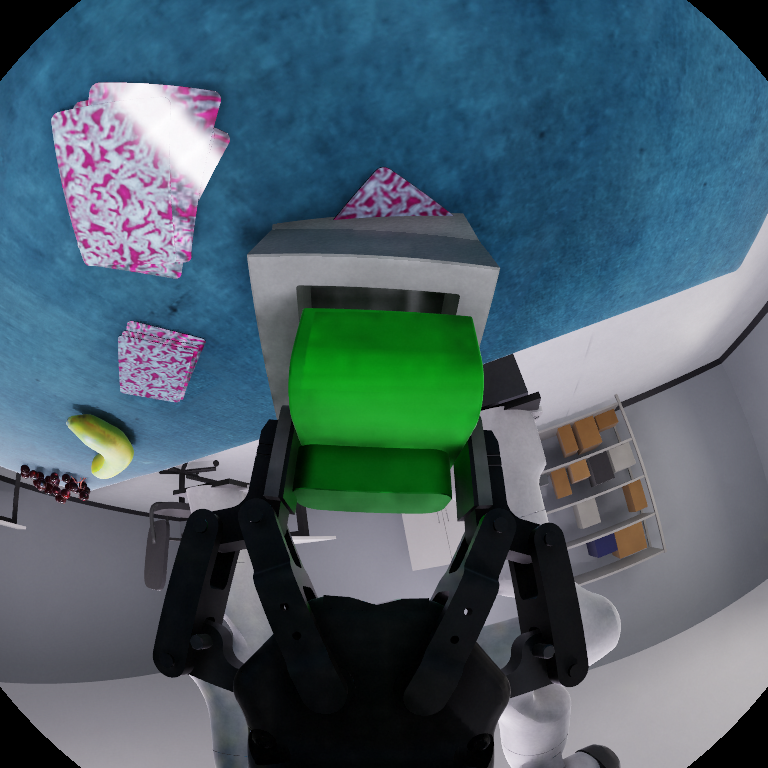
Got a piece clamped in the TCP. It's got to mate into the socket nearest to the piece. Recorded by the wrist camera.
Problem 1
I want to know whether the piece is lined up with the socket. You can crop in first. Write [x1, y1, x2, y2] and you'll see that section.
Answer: [180, 210, 550, 580]
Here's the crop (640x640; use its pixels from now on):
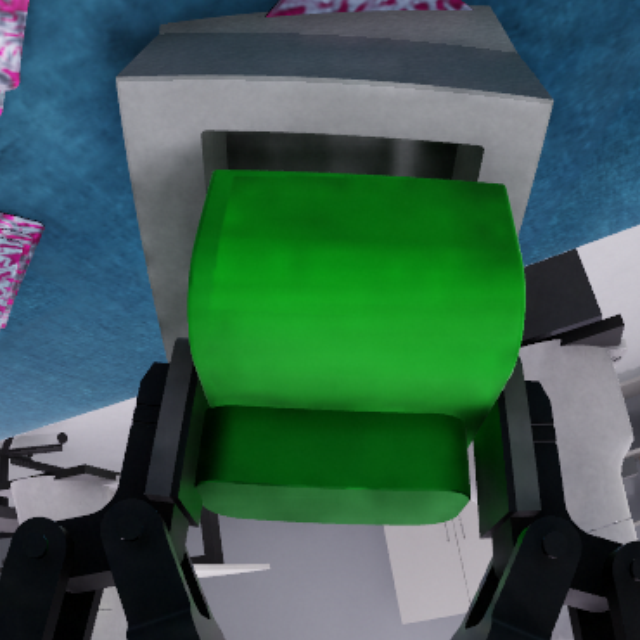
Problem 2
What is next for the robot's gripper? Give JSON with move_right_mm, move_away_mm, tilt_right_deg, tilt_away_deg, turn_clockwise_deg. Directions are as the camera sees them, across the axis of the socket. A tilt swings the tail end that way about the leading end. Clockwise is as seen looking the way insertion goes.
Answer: {"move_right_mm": -4.2, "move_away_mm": 0.5, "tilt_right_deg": 1, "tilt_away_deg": -12, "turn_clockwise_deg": 1}
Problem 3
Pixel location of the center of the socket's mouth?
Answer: [336, 252]
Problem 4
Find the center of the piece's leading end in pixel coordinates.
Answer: [352, 270]
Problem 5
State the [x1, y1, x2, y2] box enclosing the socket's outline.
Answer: [200, 130, 485, 348]
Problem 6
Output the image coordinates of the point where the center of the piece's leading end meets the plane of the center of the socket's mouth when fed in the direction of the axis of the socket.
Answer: [353, 251]
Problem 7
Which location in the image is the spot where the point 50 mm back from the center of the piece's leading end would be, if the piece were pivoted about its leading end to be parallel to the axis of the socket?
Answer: [352, 443]
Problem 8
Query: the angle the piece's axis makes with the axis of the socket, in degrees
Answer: 12°
